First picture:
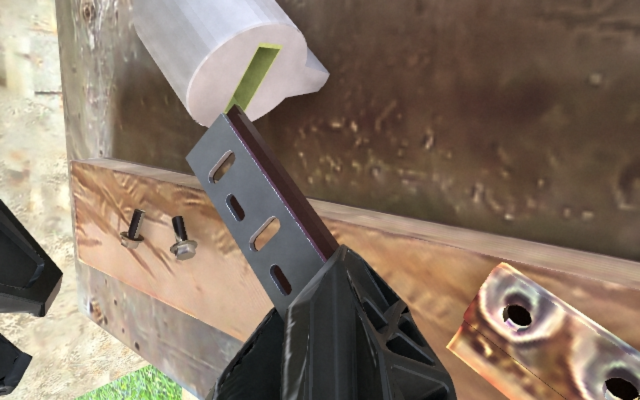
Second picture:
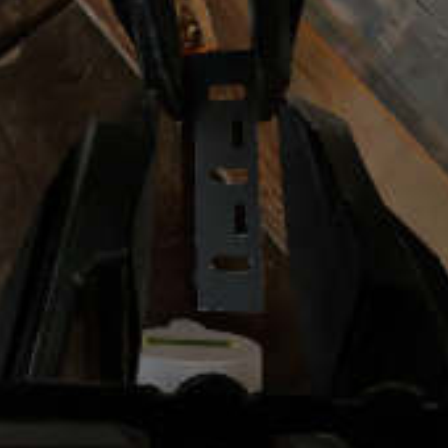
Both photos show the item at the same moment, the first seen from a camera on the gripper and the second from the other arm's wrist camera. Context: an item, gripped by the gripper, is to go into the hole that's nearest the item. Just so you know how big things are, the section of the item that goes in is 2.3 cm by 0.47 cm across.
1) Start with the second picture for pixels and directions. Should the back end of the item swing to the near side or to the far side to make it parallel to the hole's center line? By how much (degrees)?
4° to the far side

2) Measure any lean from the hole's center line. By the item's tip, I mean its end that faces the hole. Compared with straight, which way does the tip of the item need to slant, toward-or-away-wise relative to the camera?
Toward the camera

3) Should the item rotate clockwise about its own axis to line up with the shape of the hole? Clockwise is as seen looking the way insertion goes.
No

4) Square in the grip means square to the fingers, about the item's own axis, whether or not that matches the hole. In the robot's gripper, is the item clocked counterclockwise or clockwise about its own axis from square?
Clockwise

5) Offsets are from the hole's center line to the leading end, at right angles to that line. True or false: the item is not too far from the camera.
True
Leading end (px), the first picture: (211,132)
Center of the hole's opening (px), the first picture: (250,81)
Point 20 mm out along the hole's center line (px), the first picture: (282,124)
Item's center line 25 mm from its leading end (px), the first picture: (251,193)
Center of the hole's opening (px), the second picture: (189,342)
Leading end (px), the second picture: (224,309)
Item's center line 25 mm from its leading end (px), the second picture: (222,220)
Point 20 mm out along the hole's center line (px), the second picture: (192,276)
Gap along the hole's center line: 13.5 mm
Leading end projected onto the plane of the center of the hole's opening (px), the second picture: (222,360)
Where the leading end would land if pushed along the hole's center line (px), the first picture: (190,100)
